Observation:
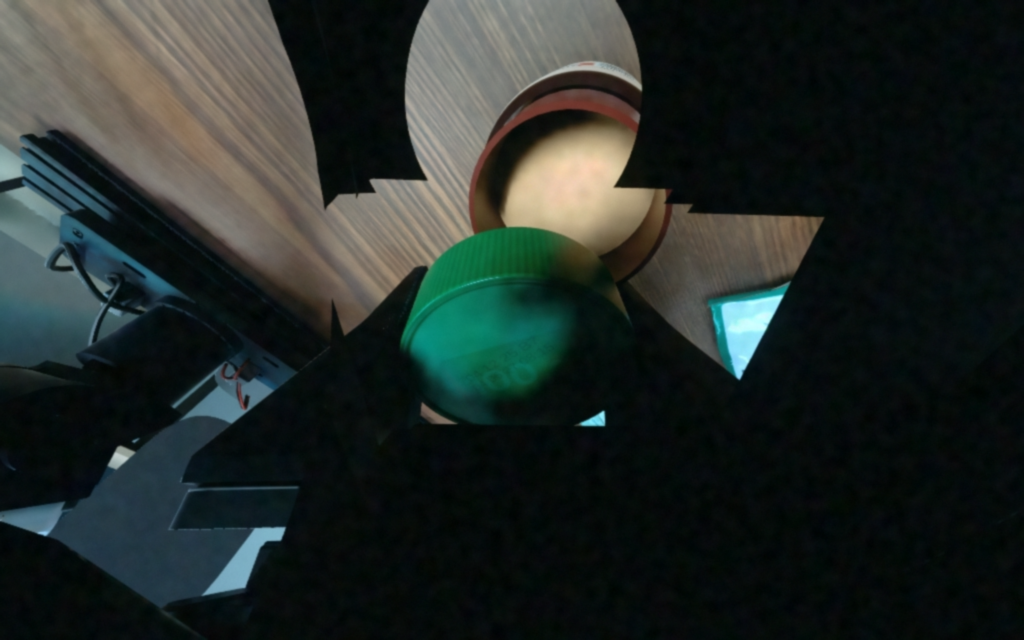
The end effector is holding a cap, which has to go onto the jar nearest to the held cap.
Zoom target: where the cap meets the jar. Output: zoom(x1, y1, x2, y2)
zoom(320, 0, 880, 560)
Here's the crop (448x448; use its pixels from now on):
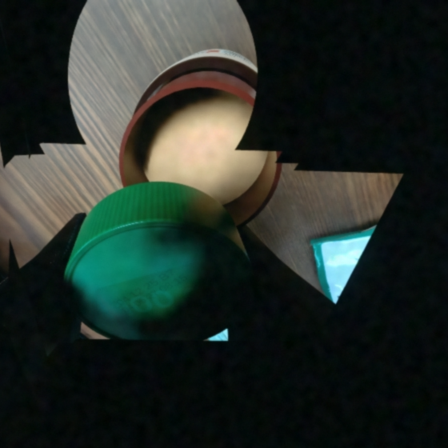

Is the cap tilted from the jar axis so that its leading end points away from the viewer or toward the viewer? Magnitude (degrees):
4° away
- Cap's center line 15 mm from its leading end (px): (158, 281)

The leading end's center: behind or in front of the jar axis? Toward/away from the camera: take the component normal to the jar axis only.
Behind

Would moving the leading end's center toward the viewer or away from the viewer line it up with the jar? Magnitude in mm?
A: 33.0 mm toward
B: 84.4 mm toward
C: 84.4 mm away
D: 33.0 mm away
A
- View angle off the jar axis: 25°
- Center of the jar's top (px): (194, 176)

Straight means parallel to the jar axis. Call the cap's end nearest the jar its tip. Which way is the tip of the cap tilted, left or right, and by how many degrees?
Left, 12 degrees
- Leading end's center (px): (158, 256)

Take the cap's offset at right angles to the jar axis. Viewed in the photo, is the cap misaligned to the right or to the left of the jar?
Left
